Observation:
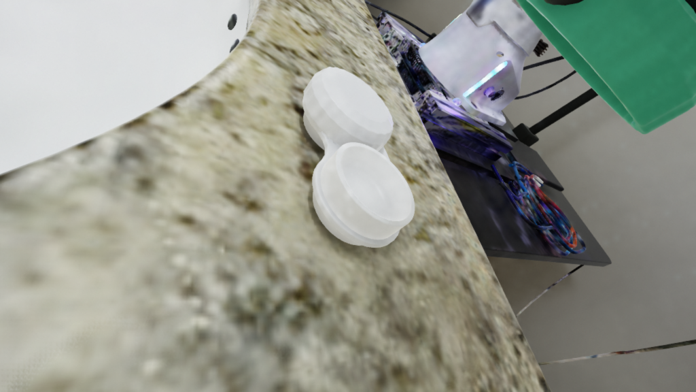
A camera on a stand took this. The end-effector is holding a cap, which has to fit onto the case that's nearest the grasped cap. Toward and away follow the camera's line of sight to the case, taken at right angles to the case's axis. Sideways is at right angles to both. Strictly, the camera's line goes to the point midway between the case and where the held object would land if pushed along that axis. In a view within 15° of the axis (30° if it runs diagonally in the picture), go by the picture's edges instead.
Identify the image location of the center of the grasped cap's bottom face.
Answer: [571, 58]

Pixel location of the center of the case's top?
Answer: [378, 181]

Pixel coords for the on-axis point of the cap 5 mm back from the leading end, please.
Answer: [605, 32]

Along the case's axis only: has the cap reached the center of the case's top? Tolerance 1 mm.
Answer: No

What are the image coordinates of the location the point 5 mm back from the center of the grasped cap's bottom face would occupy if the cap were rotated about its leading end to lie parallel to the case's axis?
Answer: [605, 31]

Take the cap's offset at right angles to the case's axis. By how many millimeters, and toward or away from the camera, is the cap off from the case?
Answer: 5.4 mm toward the camera.

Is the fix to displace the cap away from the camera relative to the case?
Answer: Yes

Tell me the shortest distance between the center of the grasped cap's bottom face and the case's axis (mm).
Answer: 8.3
